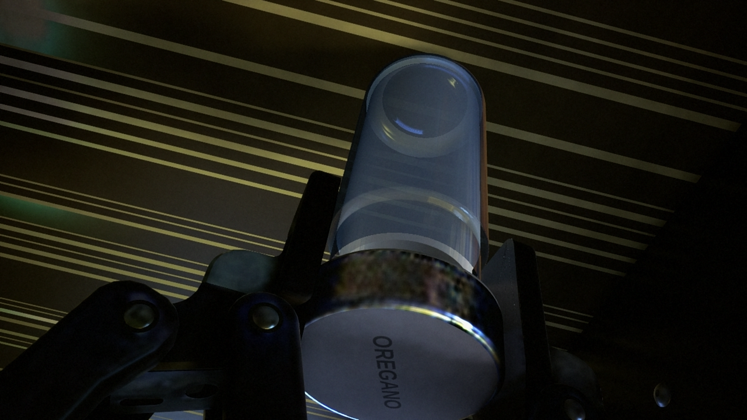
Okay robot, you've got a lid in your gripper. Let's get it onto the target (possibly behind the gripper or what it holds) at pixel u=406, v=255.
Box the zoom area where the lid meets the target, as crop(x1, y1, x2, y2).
crop(210, 30, 600, 420)
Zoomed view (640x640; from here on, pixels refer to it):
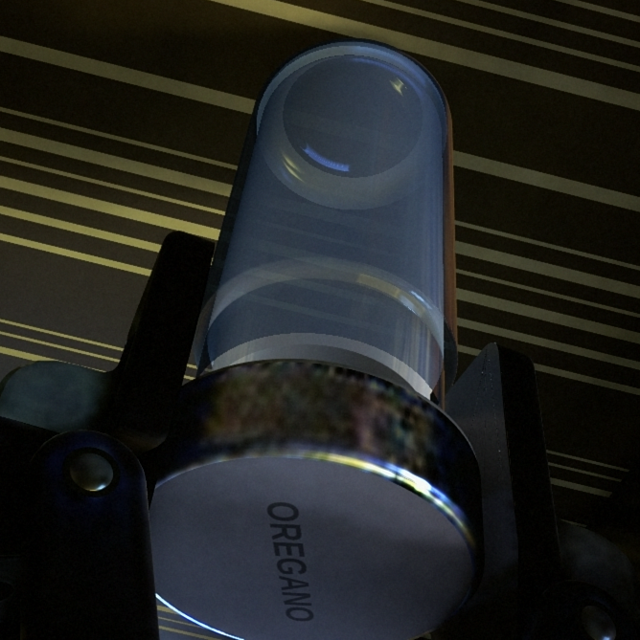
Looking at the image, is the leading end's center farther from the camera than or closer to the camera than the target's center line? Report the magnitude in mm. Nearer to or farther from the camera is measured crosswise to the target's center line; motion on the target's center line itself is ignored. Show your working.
Leading end at [307, 474], target at [321, 369]
Gap along the axis ≈ 30.4 mm
Pushed straight on, it lands at [326, 317]
Its miss has a component of 51.7 px closer to the camera
Scale that way ≈ 4.49 px/mm
Offset = 51.7 / 4.49 = 11.5 mm
Answer: closer, 11.5 mm
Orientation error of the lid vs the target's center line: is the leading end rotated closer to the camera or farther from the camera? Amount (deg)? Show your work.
If it were straight, the lid would be seen about 52° from end-on
It's seen about 53° from end-on
Its rear end leans 53 - 52 = 1° farther from the camera, so its leading end points closer to the camera
Answer: closer, 1 degree
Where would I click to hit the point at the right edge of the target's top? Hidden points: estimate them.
[452, 385]
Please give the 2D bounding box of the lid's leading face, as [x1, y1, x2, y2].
[140, 356, 480, 568]
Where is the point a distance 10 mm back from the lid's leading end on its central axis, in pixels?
[299, 539]
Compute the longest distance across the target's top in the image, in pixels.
260 px
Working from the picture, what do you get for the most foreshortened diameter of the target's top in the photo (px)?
180 px
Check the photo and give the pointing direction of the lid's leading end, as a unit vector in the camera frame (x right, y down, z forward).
[0.12, -0.67, 0.73]
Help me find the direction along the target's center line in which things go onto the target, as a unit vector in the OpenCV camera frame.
[0.13, -0.66, 0.74]
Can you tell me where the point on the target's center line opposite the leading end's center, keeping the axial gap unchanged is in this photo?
[302, 525]
